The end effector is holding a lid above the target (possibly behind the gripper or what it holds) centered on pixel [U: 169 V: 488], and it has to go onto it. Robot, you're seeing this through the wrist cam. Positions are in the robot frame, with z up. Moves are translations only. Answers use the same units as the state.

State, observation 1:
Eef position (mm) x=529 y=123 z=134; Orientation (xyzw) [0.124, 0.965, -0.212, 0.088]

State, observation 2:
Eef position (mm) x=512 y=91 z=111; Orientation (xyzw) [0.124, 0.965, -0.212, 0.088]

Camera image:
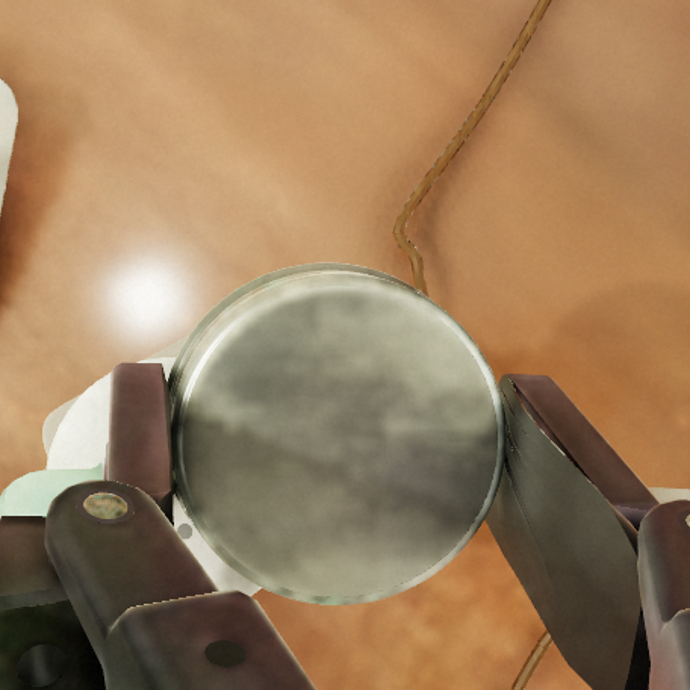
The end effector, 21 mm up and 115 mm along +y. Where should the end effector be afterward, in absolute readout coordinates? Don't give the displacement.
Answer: x=512 y=206 z=132
